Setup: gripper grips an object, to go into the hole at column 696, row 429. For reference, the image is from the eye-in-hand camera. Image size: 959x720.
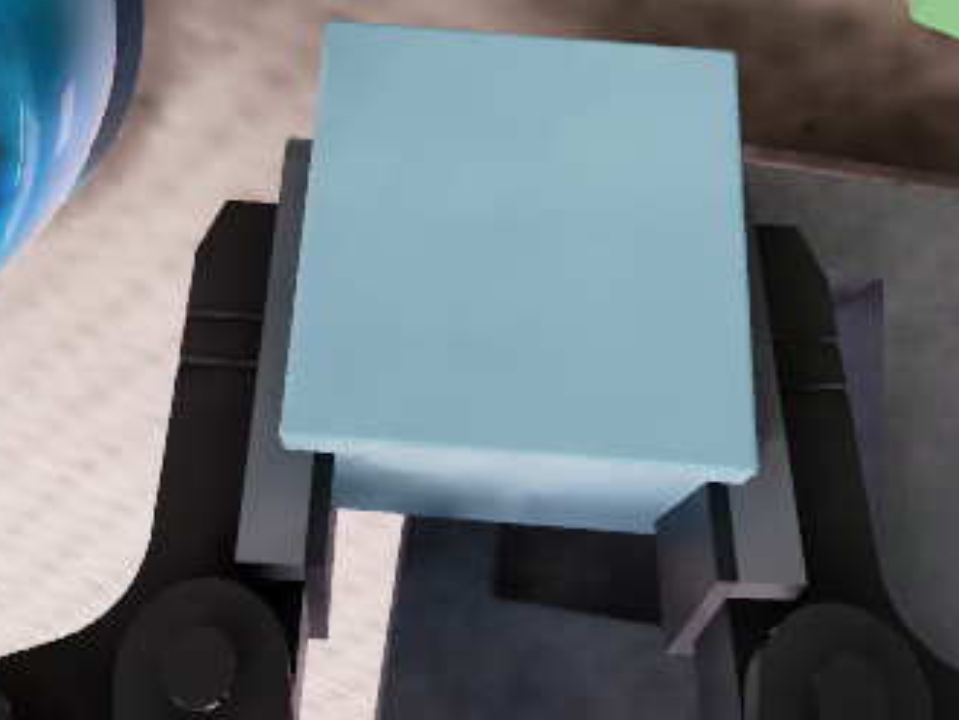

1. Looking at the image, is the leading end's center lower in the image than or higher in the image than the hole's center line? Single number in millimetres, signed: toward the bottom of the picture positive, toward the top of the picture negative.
-8.2
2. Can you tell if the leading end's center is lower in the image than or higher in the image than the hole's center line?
higher
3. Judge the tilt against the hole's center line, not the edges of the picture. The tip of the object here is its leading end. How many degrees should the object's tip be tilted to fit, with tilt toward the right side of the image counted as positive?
1.7°
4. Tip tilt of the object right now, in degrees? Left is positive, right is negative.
+1.7°
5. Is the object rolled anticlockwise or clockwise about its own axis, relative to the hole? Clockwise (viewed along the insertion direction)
anticlockwise
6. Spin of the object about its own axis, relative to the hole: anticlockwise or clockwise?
anticlockwise
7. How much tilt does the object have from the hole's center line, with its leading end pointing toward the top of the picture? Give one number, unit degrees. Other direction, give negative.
-2.8
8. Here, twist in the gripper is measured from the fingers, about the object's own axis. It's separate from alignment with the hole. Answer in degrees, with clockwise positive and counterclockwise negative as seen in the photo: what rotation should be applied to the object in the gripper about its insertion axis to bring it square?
-1.8°
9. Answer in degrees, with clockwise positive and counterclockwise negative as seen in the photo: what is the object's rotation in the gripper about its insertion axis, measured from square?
+1.8°
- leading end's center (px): (492, 337)
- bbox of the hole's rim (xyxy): [489, 223, 883, 664]
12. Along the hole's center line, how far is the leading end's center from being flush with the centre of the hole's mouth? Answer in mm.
Unclear from nearly end-on: about 0 to 10 mm. A side view would help.
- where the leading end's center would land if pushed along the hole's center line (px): (490, 344)
